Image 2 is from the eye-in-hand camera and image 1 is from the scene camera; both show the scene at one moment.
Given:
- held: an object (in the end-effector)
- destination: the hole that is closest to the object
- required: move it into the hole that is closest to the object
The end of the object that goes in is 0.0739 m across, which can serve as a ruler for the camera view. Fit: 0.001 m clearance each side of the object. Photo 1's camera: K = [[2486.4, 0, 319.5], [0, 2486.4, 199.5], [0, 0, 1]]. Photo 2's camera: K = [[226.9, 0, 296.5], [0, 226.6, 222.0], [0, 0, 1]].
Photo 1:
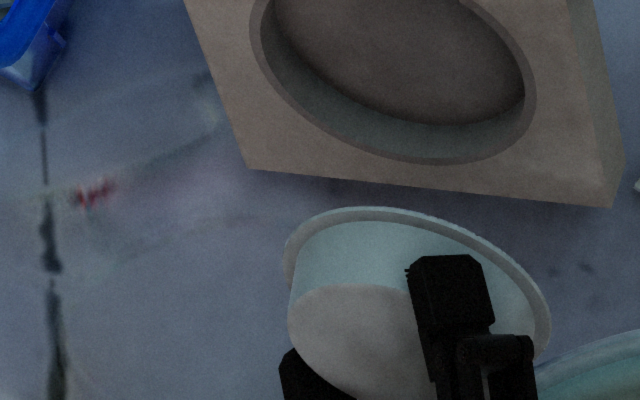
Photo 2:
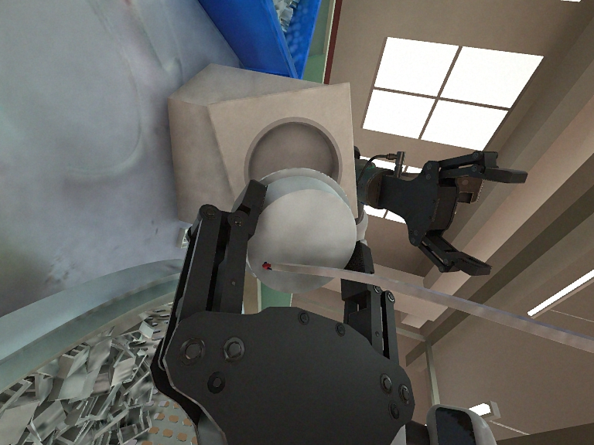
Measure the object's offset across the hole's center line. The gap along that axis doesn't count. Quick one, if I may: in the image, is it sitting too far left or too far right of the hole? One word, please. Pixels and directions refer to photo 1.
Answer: right
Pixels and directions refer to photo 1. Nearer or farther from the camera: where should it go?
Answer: nearer
